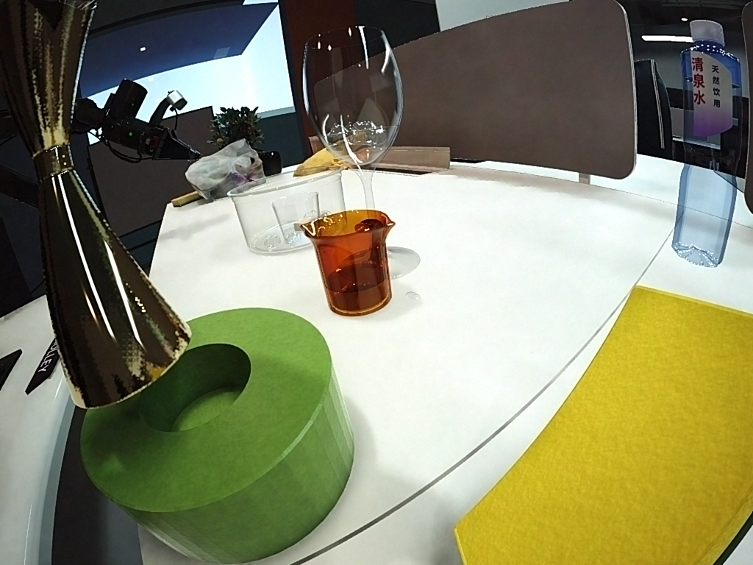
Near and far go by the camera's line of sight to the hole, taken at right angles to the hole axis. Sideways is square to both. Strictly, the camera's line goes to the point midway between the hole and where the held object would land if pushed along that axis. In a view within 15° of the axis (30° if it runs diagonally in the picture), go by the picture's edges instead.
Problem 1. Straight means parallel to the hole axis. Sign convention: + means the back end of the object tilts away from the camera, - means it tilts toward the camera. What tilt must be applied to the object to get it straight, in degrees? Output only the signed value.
-4
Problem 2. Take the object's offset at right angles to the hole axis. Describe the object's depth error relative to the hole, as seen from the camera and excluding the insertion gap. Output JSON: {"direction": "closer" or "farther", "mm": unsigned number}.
{"direction": "closer", "mm": 5.8}
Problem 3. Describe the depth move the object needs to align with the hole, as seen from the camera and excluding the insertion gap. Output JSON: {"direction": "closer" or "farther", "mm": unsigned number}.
{"direction": "farther", "mm": 5.8}
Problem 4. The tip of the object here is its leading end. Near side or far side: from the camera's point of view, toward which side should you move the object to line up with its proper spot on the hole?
Far side
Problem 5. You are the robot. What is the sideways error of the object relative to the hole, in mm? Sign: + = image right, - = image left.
-17.6 mm
